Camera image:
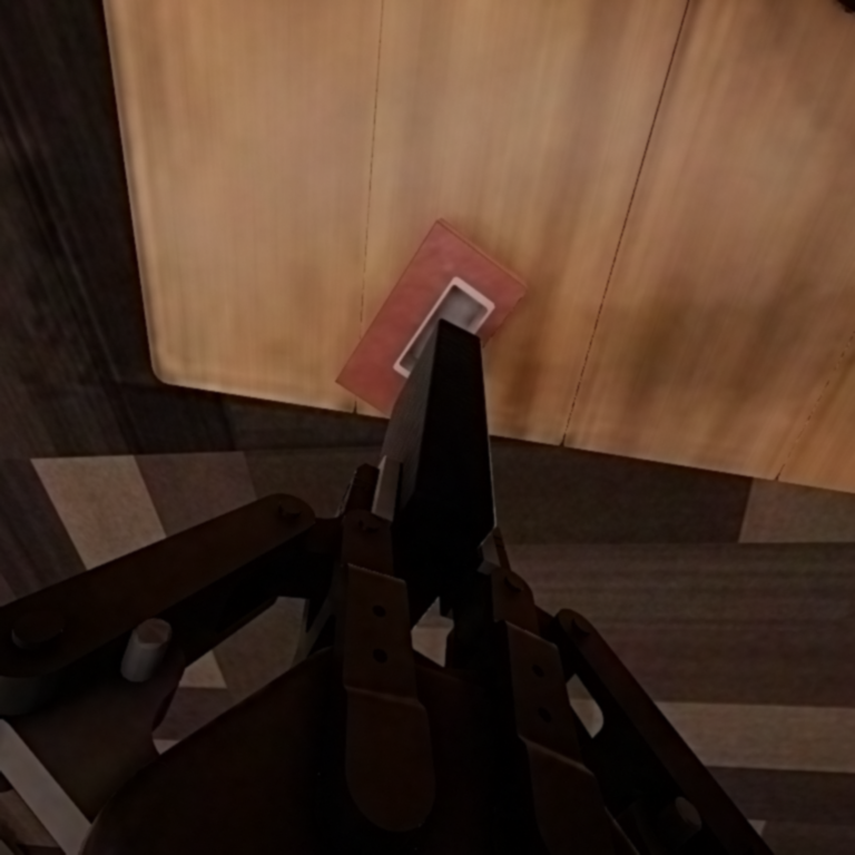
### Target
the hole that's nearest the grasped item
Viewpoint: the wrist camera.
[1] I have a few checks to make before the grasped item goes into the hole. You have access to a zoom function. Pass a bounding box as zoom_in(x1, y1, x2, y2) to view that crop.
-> zoom_in(260, 250, 680, 670)
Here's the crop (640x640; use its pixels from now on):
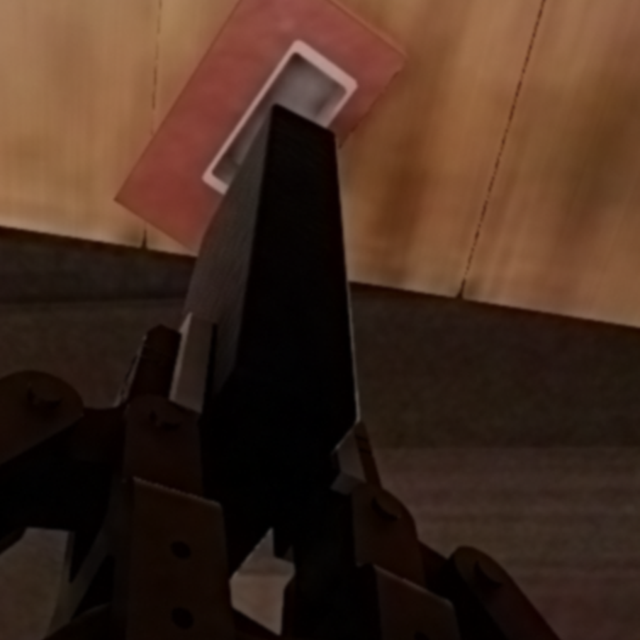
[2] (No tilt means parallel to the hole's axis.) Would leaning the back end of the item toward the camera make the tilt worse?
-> No
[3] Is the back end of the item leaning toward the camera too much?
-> No
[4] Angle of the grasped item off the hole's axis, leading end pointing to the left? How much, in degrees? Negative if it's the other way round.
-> 3.0
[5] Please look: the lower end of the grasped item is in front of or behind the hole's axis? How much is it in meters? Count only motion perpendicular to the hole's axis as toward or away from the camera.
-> behind, 0.0092 m
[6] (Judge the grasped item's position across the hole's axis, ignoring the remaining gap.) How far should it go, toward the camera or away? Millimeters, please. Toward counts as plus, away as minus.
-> +9.2 mm
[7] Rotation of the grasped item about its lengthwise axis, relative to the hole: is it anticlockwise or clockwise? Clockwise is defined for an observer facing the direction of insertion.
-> anticlockwise
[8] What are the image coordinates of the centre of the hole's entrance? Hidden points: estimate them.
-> (276, 133)
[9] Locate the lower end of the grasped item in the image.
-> (267, 186)
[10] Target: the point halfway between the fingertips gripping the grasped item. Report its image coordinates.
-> (245, 395)
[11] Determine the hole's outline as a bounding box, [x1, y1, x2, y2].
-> [209, 50, 348, 207]
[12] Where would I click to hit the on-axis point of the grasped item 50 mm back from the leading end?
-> (257, 261)
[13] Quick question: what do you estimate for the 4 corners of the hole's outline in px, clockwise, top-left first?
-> (294, 50), (348, 90), (261, 207), (209, 173)
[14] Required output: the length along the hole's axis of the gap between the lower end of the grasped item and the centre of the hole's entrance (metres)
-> 0.0356 m
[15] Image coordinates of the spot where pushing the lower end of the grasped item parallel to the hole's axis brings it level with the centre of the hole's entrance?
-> (274, 156)
